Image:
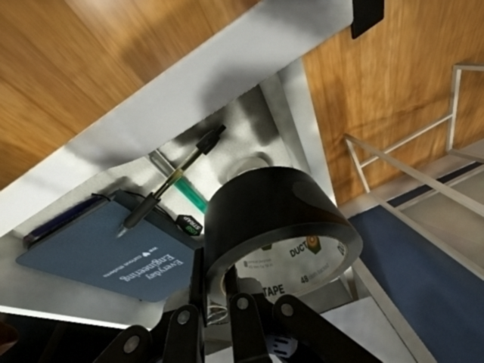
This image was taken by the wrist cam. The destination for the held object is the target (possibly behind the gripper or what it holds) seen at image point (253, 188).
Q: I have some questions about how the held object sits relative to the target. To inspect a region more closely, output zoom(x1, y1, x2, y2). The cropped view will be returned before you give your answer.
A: zoom(170, 140, 340, 310)
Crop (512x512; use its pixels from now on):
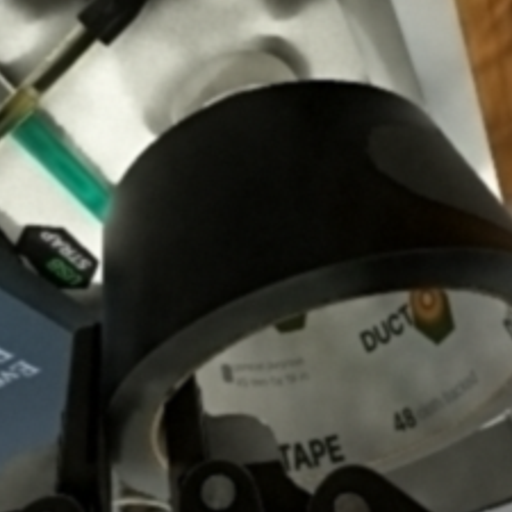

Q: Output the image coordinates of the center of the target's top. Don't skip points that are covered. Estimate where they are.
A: [250, 145]

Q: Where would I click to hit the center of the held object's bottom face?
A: [281, 223]

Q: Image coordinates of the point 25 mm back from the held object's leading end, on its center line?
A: [309, 302]

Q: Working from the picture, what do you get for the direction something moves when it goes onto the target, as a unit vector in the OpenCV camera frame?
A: [-0.19, -0.61, 0.77]

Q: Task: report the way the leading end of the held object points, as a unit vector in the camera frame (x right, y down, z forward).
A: [-0.17, -0.62, 0.77]

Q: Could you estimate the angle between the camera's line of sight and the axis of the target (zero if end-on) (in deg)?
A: 43 deg

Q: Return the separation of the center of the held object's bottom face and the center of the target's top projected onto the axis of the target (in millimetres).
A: 37.3 mm

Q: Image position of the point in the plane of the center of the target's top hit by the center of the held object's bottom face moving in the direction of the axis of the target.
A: [249, 139]

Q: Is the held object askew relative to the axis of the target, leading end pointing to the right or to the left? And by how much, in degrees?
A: Right, 1 deg

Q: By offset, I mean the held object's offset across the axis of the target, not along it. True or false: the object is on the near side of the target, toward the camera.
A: True

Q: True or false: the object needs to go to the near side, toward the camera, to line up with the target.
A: False

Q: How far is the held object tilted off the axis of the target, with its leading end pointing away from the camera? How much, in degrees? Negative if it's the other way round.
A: 0
